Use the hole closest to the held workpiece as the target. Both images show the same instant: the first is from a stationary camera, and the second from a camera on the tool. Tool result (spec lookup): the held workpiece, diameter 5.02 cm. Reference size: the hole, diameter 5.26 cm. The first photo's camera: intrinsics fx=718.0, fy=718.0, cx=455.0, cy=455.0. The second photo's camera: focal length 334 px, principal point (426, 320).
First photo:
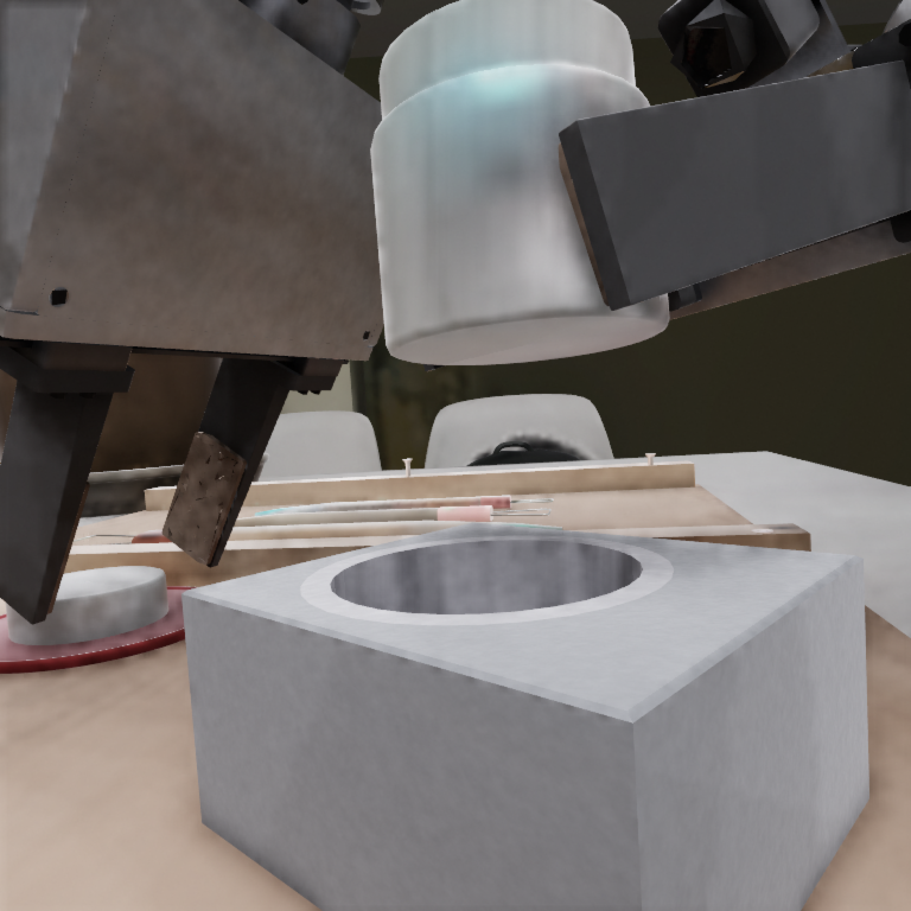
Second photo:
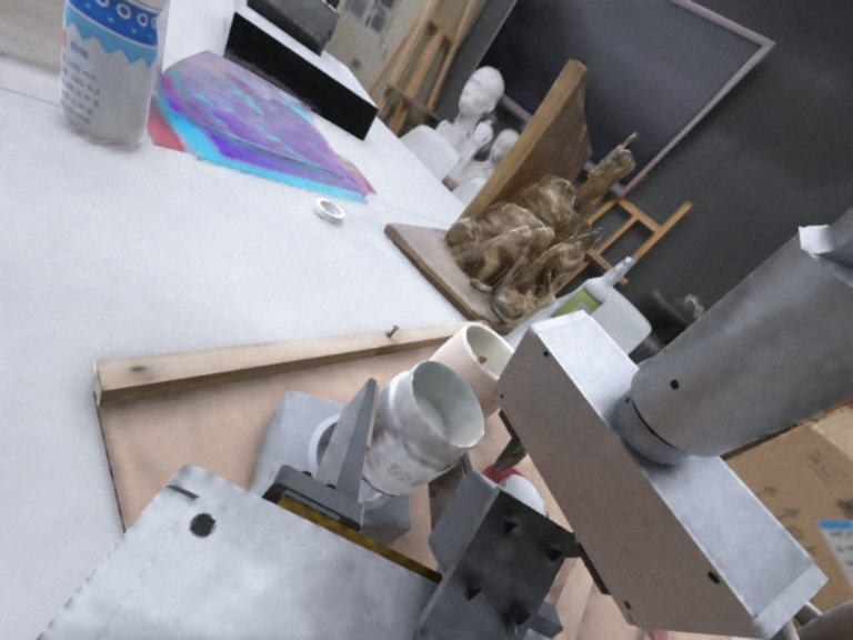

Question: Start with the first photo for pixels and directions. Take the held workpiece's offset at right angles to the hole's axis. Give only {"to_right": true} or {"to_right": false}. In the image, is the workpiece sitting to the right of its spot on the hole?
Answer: {"to_right": true}
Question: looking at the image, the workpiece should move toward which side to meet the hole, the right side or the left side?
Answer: the left side
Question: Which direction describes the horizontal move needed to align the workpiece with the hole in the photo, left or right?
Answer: Left
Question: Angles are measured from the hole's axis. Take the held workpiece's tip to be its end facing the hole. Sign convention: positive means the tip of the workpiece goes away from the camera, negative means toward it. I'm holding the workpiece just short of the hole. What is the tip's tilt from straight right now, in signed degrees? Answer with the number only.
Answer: -4
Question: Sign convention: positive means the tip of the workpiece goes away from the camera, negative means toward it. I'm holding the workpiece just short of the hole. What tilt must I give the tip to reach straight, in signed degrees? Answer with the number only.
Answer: 4
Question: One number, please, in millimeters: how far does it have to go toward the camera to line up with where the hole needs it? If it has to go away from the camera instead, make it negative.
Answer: +9.8 mm
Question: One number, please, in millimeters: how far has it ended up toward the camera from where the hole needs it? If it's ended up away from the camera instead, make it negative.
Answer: -9.8 mm
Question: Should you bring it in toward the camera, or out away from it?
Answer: In toward the camera
